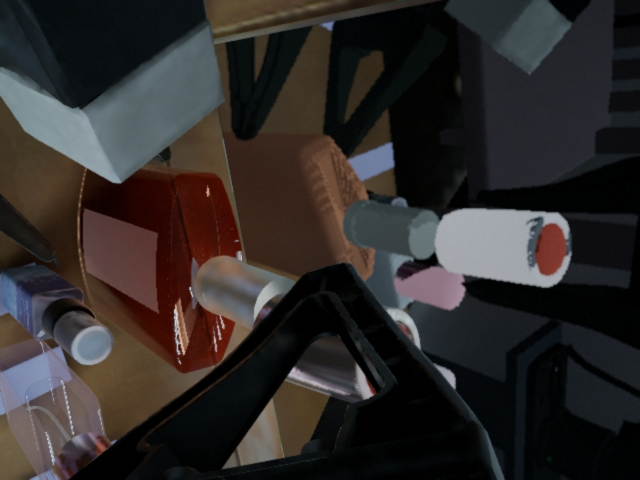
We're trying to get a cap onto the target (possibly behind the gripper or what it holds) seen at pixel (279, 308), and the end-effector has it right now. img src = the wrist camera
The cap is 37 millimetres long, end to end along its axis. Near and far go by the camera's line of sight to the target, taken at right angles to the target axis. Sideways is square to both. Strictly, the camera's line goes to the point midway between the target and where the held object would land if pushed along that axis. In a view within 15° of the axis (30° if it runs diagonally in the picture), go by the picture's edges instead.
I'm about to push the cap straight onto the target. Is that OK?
Not yet. Swing the cap's tail end 8° down in the image, pivoting on its leading end. Move the cap 5.8 mm up in the image and 2.5 mm away from the camera. Then guide it straight on.
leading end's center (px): (285, 334)
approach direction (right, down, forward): [-0.66, -0.17, 0.73]
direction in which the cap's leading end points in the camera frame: [-0.69, -0.03, 0.72]
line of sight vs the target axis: 41°
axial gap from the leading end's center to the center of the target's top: 9.1 mm
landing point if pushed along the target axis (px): (265, 324)
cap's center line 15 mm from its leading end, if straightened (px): (322, 352)
